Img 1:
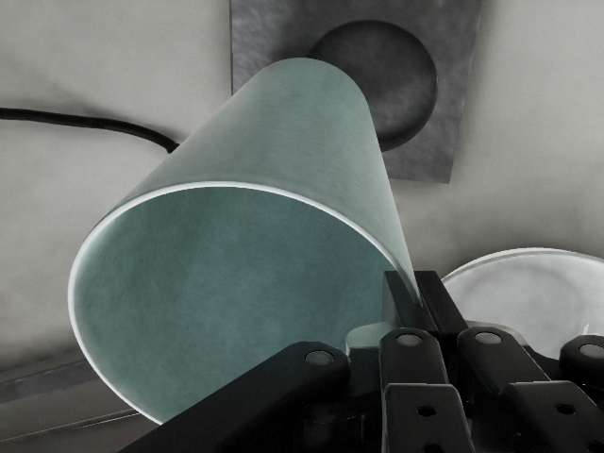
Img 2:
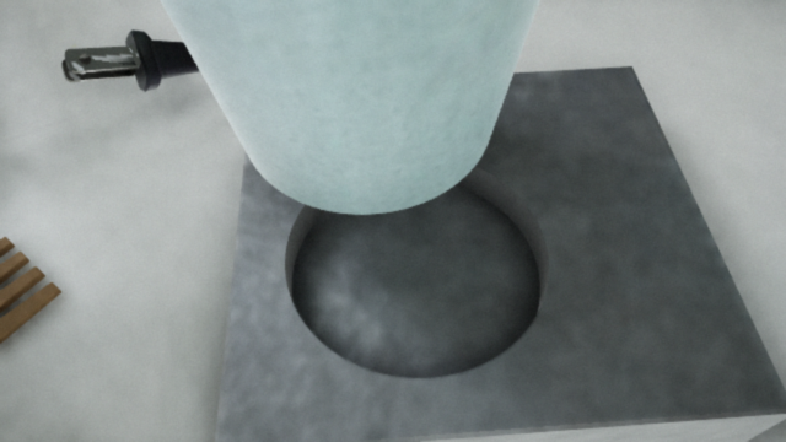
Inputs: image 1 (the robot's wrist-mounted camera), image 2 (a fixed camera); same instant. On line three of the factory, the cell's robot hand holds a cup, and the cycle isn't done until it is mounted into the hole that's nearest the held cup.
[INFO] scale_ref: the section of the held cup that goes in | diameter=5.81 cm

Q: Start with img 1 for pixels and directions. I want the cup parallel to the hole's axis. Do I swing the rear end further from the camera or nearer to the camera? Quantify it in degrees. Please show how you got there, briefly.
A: Leading end at (303, 122)
50 mm back along its center line: (287, 180)
If it were straight, that would be at (286, 178)
The difference has a component of 1.5 px further from the camera
At about 2.49 px/mm, that's 1.5 / 2.49 = 0.6 mm
Its rear end leans asin(0.6 / 50) = 1° that way, so its leading end points nearer to the camera
=> Nearer, 1°
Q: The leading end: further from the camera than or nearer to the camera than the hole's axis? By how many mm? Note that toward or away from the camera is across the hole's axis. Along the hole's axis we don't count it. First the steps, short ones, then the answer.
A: Img 1: leading end at (303, 122), hole at (366, 90)
Img 2: leading end at (367, 119), hole at (416, 251)
Let g be the gap along the axis, d the offset away from img 1's camera, and s the offset to the right in img 1
s ≈ -23.5 mm
In img 1 it looks 15.0 mm out along the axis: 0.35 g + 0.93 d + 0.11 s = 15.0
In img 2 it looks 29.6 mm out along the axis: 0.54 g - 0.84 s = 29.6
Solving: g = 18.3 mm, d = 12.0 mm
=> Further, 12.0 mm
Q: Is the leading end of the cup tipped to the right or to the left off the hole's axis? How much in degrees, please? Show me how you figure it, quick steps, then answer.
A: Leading end at (303, 122)
50 mm back along its center line: (287, 180)
If it were straight, that would be at (286, 178)
The difference has a component of 1.4 px to the right
At about 2.85 px/mm, that's 1.4 / 2.85 = 0.5 mm
Its rear end leans asin(0.5 / 50) = 1° that way, so its leading end points to the left
=> Left, 1°
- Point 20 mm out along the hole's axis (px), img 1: (364, 108)
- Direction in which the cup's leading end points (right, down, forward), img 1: [0.12, -0.55, 0.83]
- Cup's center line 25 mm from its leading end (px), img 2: (360, 26)
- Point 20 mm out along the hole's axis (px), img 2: (418, 197)
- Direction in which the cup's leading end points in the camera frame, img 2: [0.02, 0.58, 0.82]
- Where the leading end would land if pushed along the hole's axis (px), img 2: (371, 171)
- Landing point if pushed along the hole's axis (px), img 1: (308, 105)
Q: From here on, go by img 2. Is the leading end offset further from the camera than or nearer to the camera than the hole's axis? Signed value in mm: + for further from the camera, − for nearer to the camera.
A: +24.3
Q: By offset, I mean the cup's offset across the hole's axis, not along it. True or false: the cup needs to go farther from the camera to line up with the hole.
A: False
